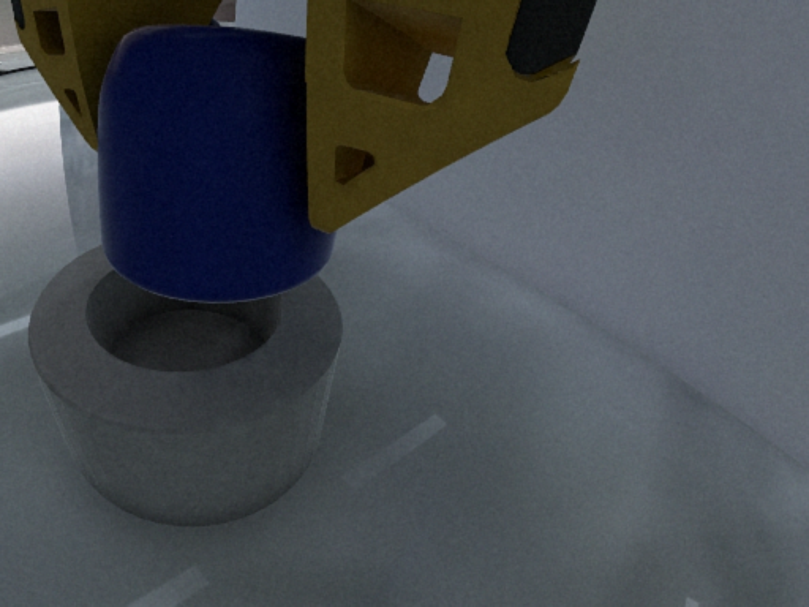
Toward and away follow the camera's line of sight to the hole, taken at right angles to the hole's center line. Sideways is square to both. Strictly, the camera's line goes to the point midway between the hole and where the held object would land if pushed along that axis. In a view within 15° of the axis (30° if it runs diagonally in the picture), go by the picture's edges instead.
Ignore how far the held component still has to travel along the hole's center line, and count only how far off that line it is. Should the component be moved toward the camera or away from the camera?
away from the camera
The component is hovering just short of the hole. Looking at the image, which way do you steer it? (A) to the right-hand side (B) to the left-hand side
B
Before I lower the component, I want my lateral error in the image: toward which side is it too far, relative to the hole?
The right.
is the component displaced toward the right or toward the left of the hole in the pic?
toward the right
